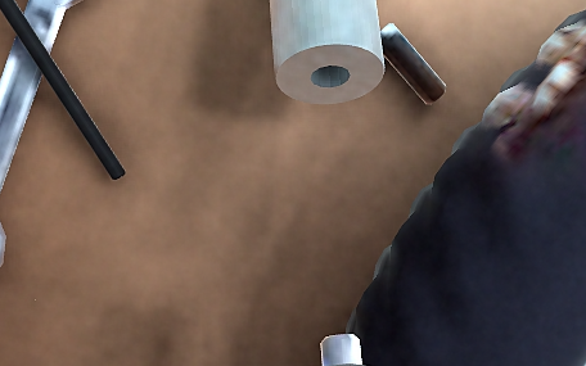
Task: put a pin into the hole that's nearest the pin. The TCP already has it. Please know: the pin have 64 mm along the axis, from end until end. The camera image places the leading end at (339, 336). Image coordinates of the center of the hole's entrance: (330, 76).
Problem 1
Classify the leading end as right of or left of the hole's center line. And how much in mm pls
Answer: 3.3 mm left
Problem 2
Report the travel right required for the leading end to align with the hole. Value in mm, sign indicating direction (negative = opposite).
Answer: +3.3
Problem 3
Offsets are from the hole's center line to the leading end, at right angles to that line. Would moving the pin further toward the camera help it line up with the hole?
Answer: No
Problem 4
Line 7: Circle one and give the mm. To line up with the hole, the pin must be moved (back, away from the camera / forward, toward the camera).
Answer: Back, away from the camera, 8.7 mm
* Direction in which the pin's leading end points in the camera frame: [-0.10, -0.96, 0.28]
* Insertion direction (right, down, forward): [-0.09, -0.96, 0.28]
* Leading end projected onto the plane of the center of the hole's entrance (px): (314, 56)
